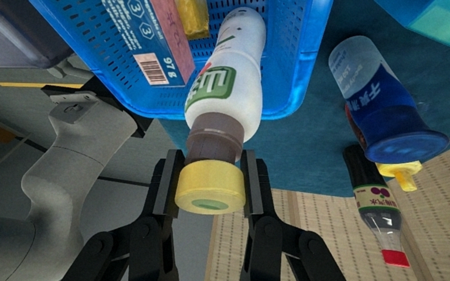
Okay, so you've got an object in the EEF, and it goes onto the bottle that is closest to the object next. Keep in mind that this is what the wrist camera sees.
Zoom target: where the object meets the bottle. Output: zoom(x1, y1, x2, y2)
zoom(140, 130, 250, 240)
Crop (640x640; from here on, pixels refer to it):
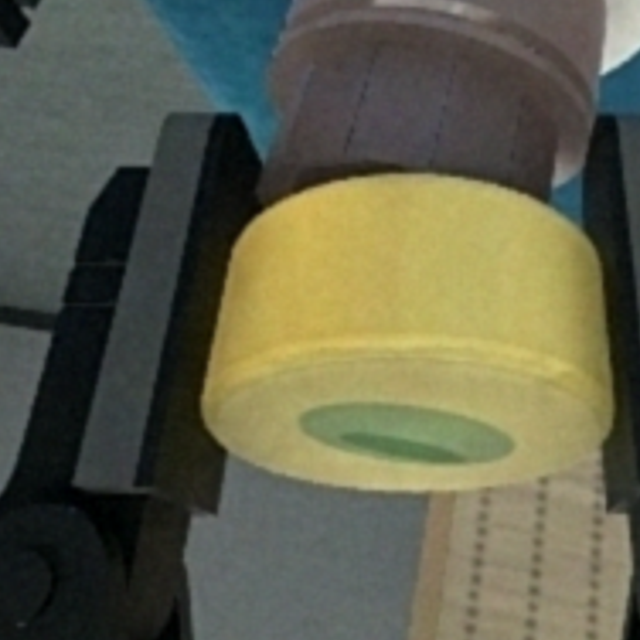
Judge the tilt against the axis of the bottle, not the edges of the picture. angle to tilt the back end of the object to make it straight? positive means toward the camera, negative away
-8°
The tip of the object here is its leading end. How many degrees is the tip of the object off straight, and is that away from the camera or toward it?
8°, away from the camera
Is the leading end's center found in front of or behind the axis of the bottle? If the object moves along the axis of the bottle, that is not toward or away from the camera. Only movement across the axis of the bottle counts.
In front
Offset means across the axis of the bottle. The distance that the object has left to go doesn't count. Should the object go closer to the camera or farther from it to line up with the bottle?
Farther
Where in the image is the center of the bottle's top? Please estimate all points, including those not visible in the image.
(399, 230)
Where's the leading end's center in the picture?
(418, 269)
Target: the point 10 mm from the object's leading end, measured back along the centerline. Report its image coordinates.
(414, 357)
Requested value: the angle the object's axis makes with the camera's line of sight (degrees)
62
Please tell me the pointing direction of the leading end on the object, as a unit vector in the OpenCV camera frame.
[-0.01, -0.76, 0.65]
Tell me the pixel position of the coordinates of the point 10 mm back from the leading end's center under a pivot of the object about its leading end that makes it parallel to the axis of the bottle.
(397, 359)
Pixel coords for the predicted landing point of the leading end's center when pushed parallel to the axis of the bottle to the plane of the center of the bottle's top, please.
(429, 225)
